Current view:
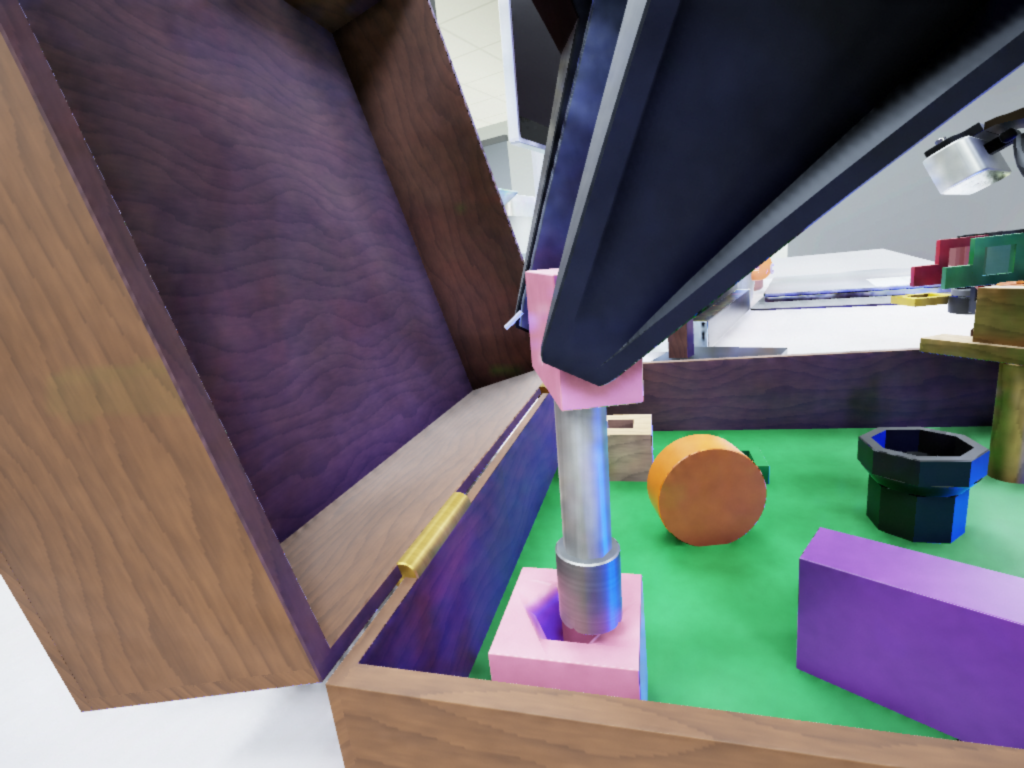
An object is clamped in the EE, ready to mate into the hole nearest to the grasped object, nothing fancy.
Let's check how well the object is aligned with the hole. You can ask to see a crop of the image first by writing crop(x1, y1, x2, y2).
crop(510, 360, 900, 750)
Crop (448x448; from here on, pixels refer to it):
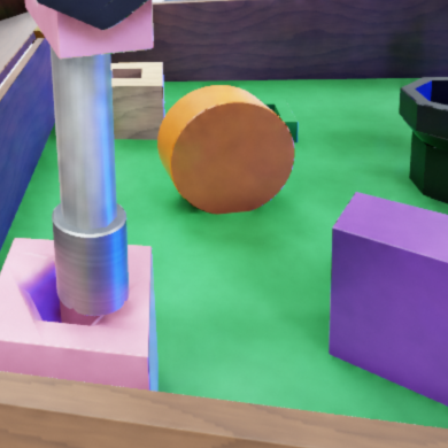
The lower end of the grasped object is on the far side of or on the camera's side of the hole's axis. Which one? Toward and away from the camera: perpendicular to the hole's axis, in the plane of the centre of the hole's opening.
camera's side
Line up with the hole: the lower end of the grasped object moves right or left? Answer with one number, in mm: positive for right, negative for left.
-3
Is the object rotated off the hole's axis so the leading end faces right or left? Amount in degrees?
left, 1°
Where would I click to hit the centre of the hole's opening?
(70, 287)
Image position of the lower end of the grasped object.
(92, 291)
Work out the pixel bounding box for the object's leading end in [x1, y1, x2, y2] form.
[57, 268, 129, 317]
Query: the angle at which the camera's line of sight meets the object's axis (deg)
51°
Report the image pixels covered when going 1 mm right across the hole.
6.0
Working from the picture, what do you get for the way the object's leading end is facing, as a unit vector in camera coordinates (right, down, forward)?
[0.08, 0.97, 0.24]
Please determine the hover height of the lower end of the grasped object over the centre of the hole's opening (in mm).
2 mm
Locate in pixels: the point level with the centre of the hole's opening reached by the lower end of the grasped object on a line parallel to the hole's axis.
(93, 302)
